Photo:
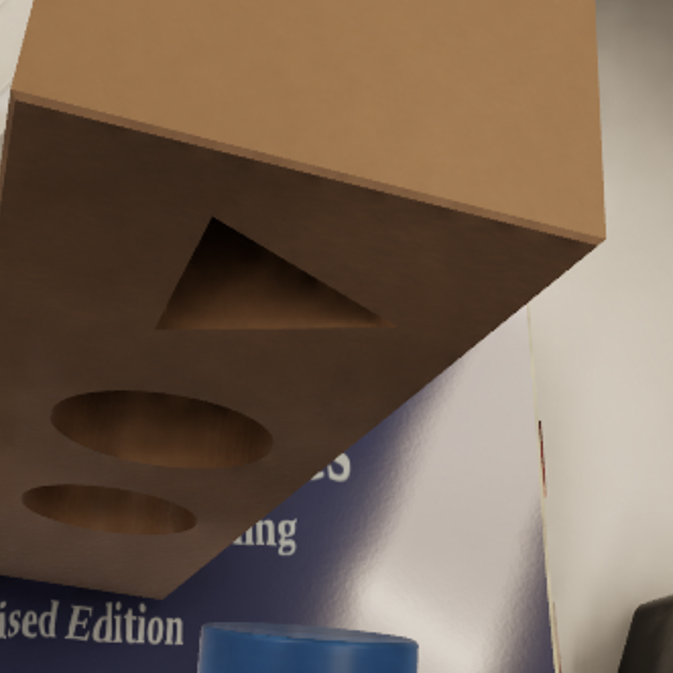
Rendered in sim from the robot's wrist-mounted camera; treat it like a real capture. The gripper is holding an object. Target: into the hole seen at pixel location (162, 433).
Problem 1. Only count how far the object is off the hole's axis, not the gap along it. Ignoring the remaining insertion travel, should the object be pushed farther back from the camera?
Yes.
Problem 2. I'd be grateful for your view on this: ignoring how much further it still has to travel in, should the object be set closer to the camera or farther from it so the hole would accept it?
farther
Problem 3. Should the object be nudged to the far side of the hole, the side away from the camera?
Yes
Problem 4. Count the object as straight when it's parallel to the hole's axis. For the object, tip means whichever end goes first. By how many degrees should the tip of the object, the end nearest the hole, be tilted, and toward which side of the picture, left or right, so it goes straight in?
2.0° to the right
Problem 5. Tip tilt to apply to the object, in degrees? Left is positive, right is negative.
-2.0°
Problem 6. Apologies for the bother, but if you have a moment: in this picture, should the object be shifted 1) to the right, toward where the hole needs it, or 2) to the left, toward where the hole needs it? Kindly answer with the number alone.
2
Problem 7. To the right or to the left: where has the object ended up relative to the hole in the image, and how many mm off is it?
To the right, 24 mm
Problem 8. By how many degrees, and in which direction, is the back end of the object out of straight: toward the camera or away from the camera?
12.7°, away from the camera
